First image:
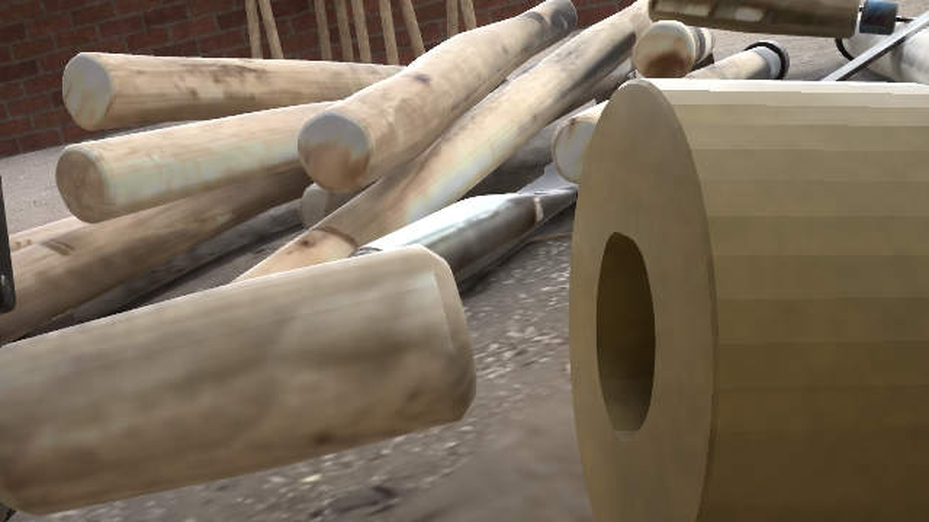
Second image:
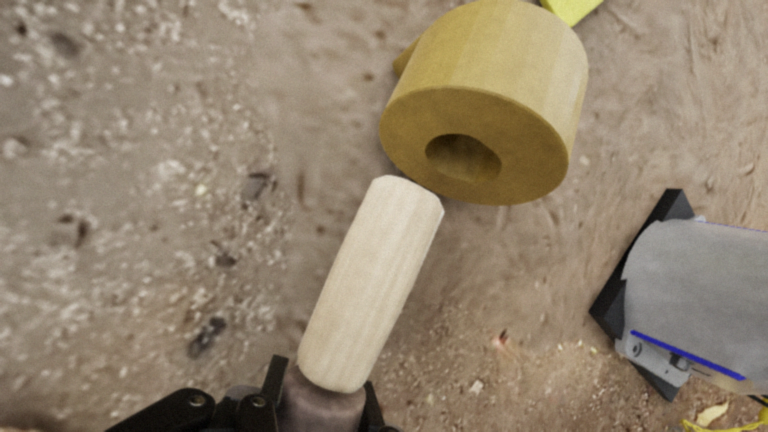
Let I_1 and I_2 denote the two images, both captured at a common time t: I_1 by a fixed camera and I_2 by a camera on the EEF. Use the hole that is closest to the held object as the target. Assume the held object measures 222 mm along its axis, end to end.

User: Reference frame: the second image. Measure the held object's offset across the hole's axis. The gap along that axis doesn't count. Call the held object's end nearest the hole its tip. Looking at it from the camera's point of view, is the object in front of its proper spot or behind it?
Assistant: front

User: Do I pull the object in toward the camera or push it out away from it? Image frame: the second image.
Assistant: Push it out away from the camera, 7.2 mm.

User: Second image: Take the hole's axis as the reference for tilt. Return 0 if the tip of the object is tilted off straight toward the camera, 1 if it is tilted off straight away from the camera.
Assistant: 0

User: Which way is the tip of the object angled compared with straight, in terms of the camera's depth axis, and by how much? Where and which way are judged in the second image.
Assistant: Toward the camera, 14°
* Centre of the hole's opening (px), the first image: x=621, y=333
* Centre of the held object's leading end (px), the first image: x=461, y=323
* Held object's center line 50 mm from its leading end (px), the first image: x=219, y=385
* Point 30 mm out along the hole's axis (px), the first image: x=464, y=335
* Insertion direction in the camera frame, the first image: [0.99, 0.00, 0.11]
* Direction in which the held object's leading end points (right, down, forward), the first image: [0.96, -0.23, 0.18]
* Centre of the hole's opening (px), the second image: x=462, y=160
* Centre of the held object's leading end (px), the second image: x=409, y=187
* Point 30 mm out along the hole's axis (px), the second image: x=443, y=209
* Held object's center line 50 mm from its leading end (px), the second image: x=370, y=285
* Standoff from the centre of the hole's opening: 28.4 mm
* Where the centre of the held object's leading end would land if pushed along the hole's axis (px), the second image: x=429, y=140
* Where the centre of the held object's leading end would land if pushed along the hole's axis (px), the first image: x=595, y=322
